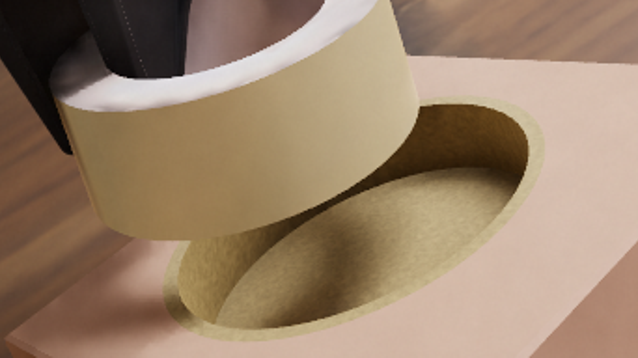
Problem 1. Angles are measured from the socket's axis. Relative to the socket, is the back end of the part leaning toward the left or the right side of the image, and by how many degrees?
Toward the right side, 6.4 degrees

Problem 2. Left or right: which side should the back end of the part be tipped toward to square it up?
Left

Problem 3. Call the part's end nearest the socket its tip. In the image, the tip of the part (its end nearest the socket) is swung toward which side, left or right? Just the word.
left

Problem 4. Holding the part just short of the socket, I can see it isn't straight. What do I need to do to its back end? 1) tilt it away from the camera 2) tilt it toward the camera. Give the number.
1

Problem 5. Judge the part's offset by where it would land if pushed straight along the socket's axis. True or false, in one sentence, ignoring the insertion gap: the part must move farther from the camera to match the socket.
False, it must not move farther from the camera.

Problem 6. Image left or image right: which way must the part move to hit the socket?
Image right

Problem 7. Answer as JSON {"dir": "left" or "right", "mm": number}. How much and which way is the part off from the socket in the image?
{"dir": "left", "mm": 12.0}
